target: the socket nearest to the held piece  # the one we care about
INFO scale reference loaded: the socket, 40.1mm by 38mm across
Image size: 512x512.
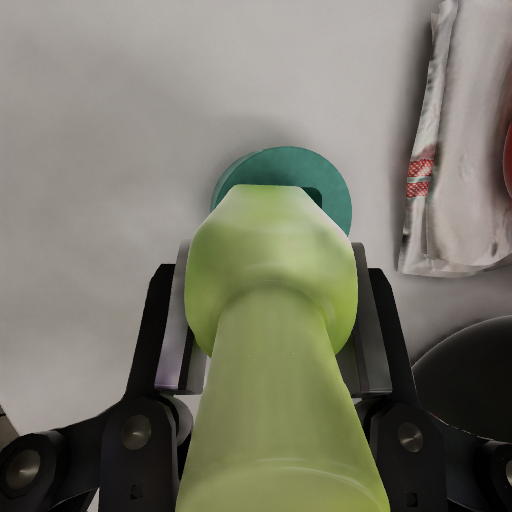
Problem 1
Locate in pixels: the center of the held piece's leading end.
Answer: (266, 222)

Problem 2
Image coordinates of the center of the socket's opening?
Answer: (285, 223)

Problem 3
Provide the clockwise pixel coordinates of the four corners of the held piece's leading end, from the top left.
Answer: (226, 183), (309, 185), (302, 257), (227, 255)

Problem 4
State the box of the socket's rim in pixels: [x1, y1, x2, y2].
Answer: [248, 186, 323, 259]

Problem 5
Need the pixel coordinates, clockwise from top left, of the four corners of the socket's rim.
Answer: (248, 188), (323, 186), (318, 254), (249, 259)

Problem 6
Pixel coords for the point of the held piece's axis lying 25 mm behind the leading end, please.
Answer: (267, 238)

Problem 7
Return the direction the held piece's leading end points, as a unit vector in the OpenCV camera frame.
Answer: [0.02, -0.37, 0.93]

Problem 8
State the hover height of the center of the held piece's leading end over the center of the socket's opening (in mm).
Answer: 6.4 mm

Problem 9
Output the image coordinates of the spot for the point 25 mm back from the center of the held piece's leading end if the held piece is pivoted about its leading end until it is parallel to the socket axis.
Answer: (280, 234)

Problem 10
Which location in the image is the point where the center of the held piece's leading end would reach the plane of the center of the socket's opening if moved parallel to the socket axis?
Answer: (263, 219)

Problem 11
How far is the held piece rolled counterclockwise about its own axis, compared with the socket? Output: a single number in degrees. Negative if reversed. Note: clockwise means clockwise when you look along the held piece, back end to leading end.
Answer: -2

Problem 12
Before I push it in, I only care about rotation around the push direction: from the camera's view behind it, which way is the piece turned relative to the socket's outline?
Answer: Clockwise

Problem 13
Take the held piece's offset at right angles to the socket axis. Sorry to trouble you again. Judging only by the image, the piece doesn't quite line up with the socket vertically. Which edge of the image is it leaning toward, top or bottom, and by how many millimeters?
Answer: Top, 2.5 mm

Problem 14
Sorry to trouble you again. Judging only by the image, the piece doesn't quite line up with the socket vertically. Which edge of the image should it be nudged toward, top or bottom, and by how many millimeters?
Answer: Bottom, 2.5 mm

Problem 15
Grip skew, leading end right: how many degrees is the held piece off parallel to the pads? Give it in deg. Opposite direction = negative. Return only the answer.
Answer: 0

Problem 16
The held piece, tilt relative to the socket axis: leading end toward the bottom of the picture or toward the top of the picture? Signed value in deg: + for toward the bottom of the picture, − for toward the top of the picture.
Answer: -3

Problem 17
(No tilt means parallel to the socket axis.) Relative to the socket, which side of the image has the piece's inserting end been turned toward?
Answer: Right

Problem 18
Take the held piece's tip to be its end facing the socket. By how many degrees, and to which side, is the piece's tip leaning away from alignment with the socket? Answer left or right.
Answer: 12 degrees, right

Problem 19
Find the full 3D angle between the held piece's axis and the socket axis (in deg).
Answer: 12°
